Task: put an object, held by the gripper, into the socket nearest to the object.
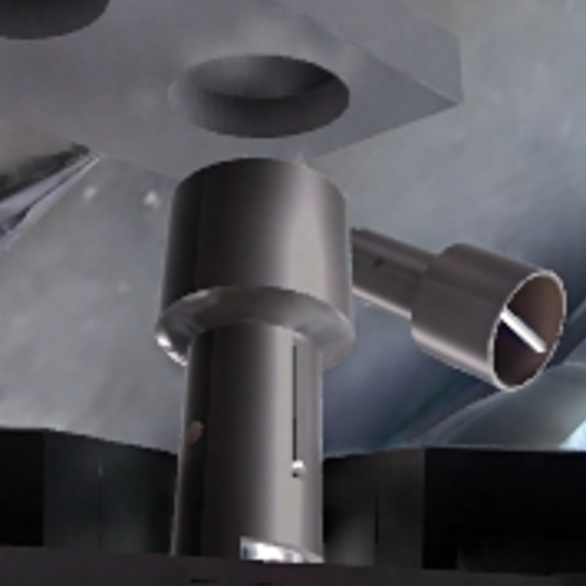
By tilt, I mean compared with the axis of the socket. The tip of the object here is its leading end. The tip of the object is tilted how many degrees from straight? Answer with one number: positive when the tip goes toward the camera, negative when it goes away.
-16.2°
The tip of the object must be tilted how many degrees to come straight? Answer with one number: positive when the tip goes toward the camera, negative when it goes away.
+16.2°
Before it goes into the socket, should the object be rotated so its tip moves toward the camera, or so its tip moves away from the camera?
It should be rotated so its tip moves toward the camera.
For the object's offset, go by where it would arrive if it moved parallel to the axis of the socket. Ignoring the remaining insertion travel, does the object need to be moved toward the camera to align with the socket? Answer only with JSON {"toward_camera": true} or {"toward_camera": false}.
{"toward_camera": true}
